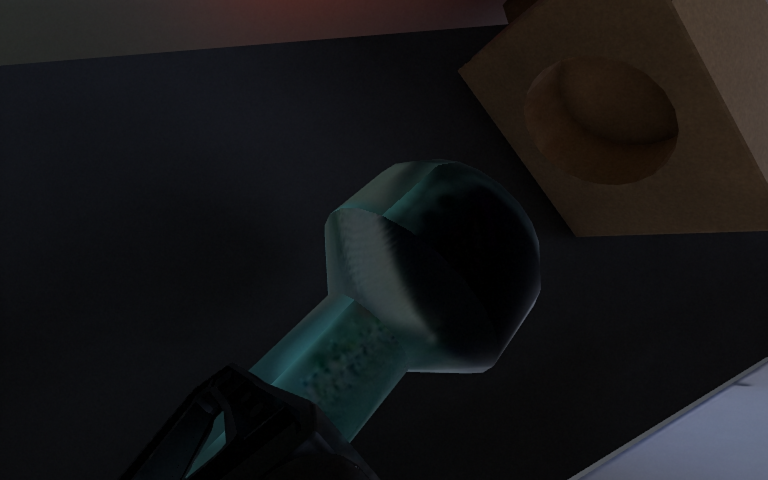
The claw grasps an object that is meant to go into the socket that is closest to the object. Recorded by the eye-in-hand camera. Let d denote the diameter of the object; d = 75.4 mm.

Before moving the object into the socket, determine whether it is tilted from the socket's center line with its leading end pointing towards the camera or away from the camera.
away
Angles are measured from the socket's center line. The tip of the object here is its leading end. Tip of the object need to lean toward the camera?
Yes
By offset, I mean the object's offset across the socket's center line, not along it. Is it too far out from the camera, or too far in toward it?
Too far in toward the camera, 26.2 mm.
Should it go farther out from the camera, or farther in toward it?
Farther out from the camera, 26.2 mm.
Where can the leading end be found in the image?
(462, 229)
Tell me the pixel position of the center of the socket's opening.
(590, 127)
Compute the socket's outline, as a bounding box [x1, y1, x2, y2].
[523, 55, 678, 185]
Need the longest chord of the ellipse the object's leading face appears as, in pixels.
166
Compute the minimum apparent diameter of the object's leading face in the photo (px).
103
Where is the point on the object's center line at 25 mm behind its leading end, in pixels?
(425, 268)
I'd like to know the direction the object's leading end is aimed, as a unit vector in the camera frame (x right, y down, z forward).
[0.64, -0.61, 0.47]
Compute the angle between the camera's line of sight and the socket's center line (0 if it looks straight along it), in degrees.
44
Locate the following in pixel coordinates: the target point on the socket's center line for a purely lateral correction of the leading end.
(468, 266)
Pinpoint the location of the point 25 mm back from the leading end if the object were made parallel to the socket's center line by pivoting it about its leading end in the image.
(422, 272)
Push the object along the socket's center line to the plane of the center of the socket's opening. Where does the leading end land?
(600, 78)
